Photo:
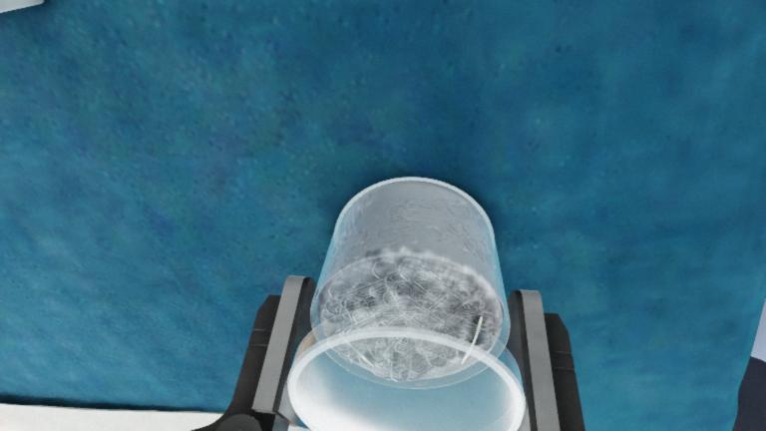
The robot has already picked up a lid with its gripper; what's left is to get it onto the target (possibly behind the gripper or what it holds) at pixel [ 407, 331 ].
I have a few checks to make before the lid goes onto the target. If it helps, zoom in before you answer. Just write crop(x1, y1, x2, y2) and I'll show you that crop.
crop(220, 91, 560, 431)
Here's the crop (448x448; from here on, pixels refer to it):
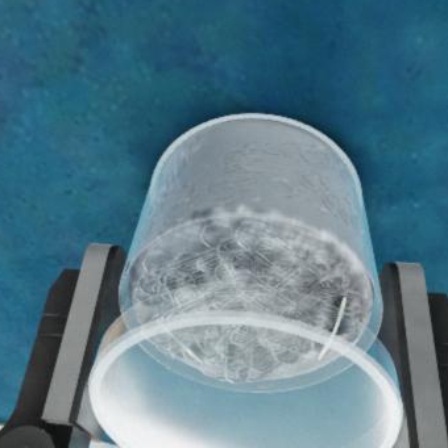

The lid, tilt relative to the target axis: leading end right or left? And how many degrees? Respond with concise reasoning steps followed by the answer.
Leading end at (243, 385)
10 mm back along its center line: (239, 433)
If it were straight, that would be at (240, 432)
The difference has a component of 0.7 px left
At about 5.4 px/mm, that's 0.7 / 5.4 = 0.1 mm
Its tail end leans asin(0.1 / 10) = 1° that way, so its leading end points right
Answer: 1 deg right

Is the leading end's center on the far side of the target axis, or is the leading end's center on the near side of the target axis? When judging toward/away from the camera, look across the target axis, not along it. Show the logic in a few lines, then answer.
Leading end at (243, 385), target at (247, 316)
Gap along the axis ≈ 15.3 mm
Pushed straight on, it lands at (247, 324)
Its miss has a component of 7.8 px to the far side
Scale that way ≈ 3.01 px/mm
Offset = 7.8 / 3.01 = 2.6 mm
Answer: Far side

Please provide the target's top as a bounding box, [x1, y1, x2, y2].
[117, 215, 382, 394]

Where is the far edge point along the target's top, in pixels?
(242, 394)

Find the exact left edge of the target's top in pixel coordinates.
(117, 306)

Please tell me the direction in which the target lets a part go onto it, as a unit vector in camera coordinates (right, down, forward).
[0.09, -0.57, 0.82]

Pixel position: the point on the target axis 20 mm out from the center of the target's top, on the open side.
(242, 398)

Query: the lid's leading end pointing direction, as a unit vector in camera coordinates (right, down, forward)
[0.11, -0.58, 0.81]
